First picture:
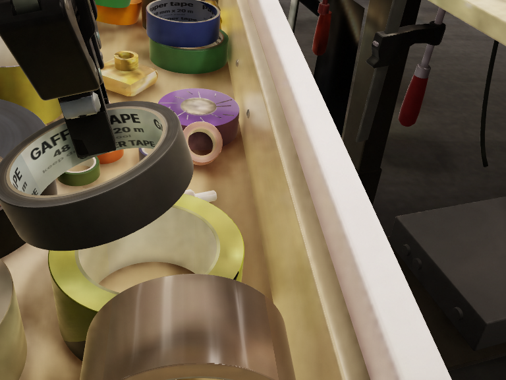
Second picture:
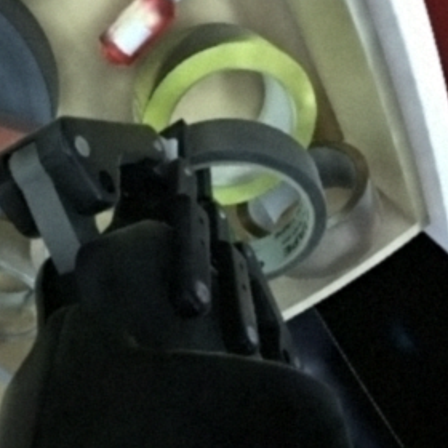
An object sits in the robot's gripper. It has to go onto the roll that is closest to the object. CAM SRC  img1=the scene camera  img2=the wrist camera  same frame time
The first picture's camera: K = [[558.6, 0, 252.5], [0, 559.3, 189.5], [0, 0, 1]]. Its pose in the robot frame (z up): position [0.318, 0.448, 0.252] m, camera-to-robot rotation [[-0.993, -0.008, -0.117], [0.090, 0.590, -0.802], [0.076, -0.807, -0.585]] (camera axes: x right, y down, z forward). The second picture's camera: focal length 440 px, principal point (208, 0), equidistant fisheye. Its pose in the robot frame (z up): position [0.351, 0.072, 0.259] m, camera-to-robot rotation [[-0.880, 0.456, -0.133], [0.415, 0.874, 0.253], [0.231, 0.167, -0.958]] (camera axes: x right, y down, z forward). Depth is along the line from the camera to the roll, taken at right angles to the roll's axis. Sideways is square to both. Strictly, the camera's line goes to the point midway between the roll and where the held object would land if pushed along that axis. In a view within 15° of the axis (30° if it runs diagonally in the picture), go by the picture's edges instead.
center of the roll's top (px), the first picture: (149, 245)
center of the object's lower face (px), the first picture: (105, 188)
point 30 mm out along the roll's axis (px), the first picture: (147, 203)
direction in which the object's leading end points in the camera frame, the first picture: [0.21, 0.80, 0.57]
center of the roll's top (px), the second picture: (233, 130)
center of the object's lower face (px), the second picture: (227, 195)
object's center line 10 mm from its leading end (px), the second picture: (227, 208)
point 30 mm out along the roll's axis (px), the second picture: (249, 155)
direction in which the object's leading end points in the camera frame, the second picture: [0.04, -0.26, 0.96]
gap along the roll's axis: 44 mm
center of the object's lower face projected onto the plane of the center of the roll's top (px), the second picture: (207, 154)
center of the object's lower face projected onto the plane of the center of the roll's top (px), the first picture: (111, 252)

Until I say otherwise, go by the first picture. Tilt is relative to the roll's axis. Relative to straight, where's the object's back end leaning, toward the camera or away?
It's leaning away from the camera.

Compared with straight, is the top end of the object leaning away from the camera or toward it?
Away

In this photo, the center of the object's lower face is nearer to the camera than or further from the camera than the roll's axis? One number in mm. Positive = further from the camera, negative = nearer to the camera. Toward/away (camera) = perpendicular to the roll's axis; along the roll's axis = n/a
-3

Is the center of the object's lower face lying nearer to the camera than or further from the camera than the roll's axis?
nearer

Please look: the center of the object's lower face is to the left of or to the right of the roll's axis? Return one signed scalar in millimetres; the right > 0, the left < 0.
-21

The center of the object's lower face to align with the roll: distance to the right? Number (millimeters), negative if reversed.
+21

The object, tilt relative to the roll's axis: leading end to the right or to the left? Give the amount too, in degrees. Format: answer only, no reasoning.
16 degrees right

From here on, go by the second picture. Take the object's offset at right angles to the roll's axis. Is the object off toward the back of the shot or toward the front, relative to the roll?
Toward the back

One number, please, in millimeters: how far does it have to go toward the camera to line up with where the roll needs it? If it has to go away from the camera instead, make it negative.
+6 mm

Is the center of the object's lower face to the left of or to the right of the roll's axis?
left

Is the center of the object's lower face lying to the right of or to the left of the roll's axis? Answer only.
left
